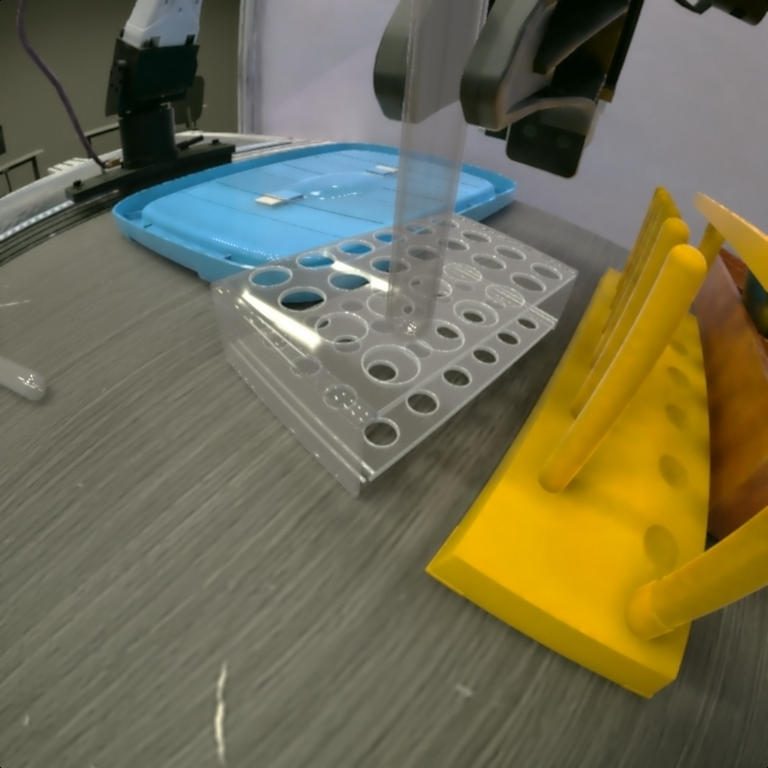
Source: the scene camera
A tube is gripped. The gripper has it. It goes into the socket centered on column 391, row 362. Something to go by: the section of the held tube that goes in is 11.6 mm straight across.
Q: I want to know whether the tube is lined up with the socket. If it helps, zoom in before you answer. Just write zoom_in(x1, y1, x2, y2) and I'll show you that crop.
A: zoom_in(280, 220, 530, 470)
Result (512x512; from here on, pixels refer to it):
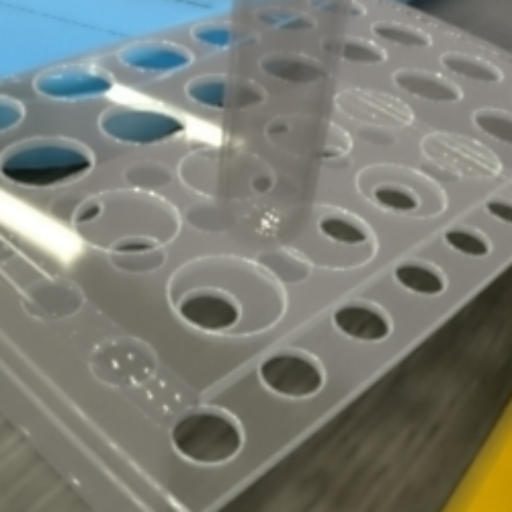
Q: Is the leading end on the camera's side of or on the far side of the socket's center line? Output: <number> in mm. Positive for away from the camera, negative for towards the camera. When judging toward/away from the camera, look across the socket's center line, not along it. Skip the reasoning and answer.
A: 8.9
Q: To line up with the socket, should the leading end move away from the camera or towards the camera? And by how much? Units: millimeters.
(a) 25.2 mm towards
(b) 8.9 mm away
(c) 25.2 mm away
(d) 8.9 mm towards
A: d
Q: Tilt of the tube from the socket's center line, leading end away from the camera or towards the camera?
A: away
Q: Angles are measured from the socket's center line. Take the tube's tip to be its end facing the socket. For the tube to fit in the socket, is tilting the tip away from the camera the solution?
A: No
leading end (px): (259, 236)
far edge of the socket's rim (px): (234, 256)
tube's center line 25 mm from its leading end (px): (283, 64)
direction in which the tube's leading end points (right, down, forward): [-0.06, 0.63, 0.77]
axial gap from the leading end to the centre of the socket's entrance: 2.2 mm
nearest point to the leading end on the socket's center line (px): (229, 278)
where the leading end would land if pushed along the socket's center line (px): (256, 250)
